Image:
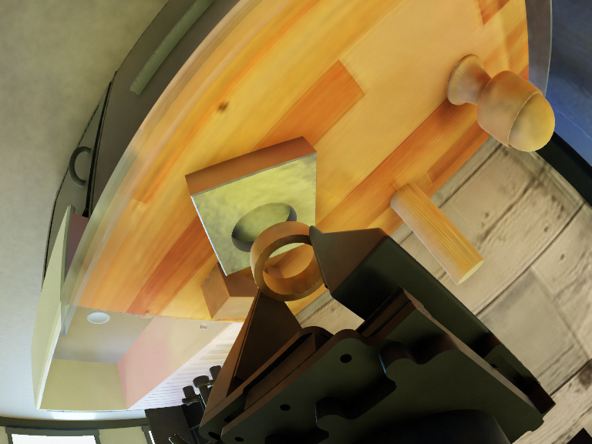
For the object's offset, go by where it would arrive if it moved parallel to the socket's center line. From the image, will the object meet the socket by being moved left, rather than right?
Yes
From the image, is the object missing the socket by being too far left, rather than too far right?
No
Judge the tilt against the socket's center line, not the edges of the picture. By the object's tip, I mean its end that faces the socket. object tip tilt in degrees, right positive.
2
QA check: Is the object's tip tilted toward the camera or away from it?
The tip is tilted 25° away from the camera.
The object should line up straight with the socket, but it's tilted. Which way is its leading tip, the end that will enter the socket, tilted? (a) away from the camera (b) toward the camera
a
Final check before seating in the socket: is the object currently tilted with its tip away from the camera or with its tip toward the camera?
It is tilted with its tip 25° away from the camera.
